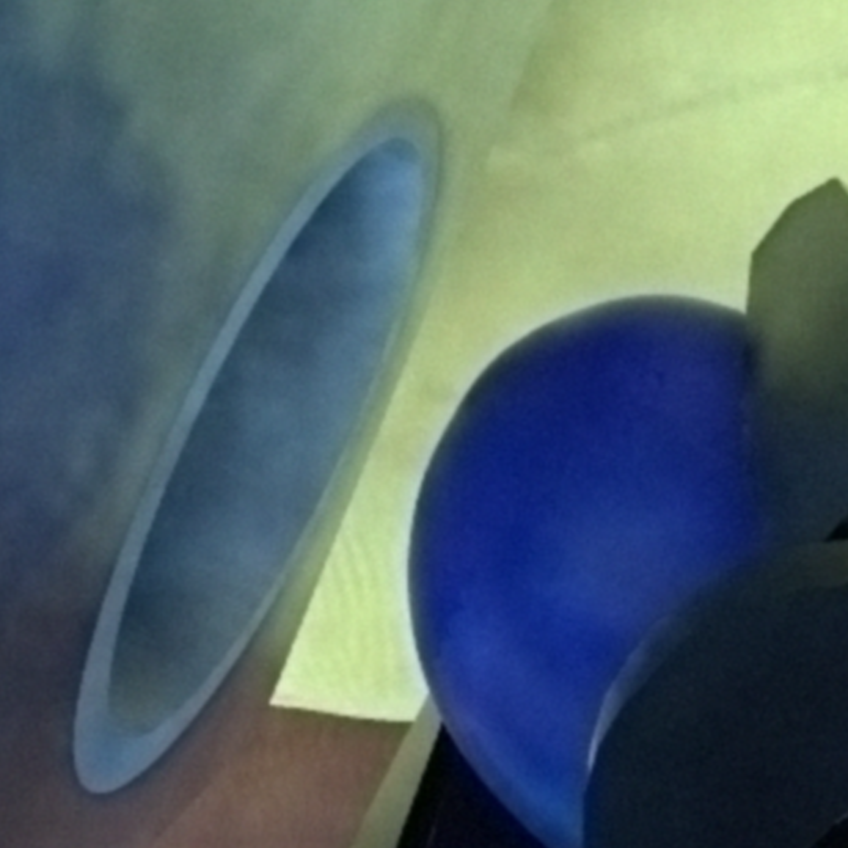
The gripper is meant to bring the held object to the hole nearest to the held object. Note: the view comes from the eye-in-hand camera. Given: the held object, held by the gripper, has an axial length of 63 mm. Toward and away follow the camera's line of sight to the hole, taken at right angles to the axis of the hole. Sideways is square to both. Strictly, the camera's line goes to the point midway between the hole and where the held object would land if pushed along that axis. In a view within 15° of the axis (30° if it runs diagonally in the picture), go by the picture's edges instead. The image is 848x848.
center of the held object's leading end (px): [465, 402]
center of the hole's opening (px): [293, 416]
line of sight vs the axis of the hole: 75.2°
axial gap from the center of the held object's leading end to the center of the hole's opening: 9.2 mm
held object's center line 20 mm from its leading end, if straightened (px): [718, 517]
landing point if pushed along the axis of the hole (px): [357, 352]
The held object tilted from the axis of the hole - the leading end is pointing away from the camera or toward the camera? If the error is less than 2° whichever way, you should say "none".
toward
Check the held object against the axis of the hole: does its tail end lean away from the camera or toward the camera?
away
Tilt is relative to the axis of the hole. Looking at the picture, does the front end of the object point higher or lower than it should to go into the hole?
higher
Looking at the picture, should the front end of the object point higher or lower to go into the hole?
lower
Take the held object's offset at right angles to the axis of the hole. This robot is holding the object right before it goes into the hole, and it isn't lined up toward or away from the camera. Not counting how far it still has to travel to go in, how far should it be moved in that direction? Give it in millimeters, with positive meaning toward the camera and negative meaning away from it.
+9.0 mm
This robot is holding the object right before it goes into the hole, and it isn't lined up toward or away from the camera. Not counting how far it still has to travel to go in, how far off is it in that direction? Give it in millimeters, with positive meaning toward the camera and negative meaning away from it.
-9.0 mm
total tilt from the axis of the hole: 24.5°
